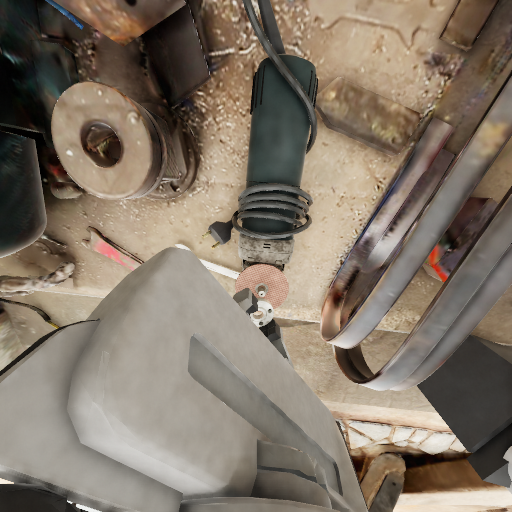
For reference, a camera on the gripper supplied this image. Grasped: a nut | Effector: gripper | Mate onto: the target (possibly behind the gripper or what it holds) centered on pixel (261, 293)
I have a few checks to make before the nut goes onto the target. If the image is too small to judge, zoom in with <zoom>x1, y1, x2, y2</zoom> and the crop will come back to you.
<zoom>220, 260, 320, 360</zoom>
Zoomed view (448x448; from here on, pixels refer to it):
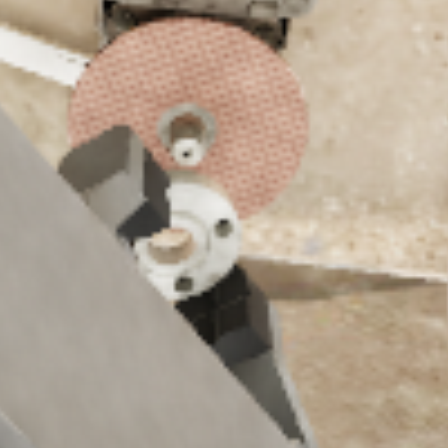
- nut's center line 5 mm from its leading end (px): (171, 243)
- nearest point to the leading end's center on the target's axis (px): (187, 238)

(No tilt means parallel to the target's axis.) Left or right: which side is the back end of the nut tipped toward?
Right

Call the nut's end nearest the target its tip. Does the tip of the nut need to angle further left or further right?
Further right
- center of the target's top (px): (187, 152)
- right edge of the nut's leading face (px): (237, 223)
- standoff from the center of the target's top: 35 mm

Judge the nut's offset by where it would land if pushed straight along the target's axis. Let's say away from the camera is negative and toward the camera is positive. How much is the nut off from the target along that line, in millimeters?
+2 mm

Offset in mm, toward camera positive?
2 mm
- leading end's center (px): (168, 228)
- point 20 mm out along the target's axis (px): (187, 197)
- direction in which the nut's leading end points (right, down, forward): [-0.12, -0.36, 0.92]
